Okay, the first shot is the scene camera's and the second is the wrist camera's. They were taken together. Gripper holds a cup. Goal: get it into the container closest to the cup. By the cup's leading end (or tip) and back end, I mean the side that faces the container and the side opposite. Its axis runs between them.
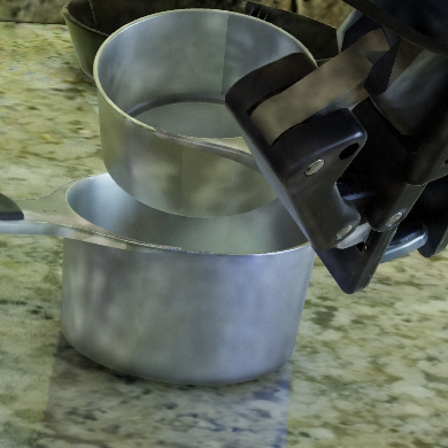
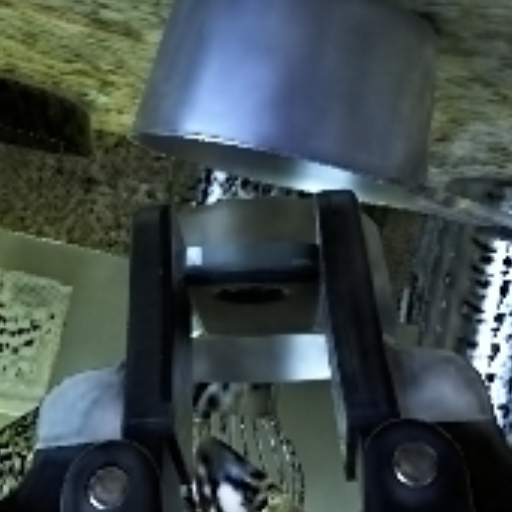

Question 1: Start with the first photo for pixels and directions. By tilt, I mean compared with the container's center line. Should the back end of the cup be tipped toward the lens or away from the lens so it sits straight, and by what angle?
Away from the lens, 22.3°
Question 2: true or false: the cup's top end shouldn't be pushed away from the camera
false
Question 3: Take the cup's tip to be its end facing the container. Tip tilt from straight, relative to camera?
22.3° away from the camera.
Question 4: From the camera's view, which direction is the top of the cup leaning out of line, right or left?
Left
